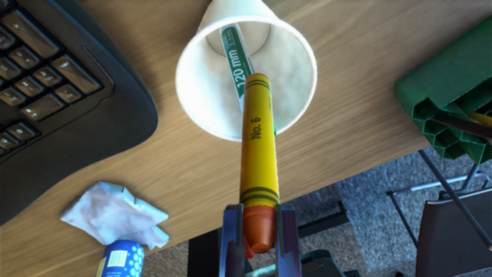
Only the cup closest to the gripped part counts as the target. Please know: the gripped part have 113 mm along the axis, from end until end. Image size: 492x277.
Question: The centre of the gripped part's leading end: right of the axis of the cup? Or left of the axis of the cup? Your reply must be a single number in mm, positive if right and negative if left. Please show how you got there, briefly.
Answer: Leading end at x=257, y=83, cup at x=247, y=87
Gap along the axis ≈ 2.8 mm
Pushed straight in, it lands at x=256, y=81
Its miss has a component of 9.7 px right
Scale that way ≈ 1.61 px/mm
Offset = 9.7 / 1.61 = 6.0 mm
=> +6.0
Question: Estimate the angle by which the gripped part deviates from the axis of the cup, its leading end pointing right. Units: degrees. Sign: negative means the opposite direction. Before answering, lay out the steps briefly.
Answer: Leading end at x=257, y=83
50 mm back along its center line: x=258, y=134
If it were straight, that would be at x=267, y=134
The difference has a component of 9.5 px left
At about 2.02 px/mm, that's 9.5 / 2.02 = 4.7 mm
Its back end leans asin(4.7 / 50) = 5° that way, so its leading end points right
=> +5
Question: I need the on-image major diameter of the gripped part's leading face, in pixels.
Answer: 26 px
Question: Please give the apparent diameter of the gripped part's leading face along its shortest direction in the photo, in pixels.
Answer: 22 px
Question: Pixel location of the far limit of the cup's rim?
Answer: x=257, y=137
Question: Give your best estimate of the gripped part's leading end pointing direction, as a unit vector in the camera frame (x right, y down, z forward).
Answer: [0.02, -0.63, 0.77]
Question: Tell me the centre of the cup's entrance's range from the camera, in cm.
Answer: 20.9 cm
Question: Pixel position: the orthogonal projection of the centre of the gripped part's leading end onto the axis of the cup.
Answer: x=248, y=89
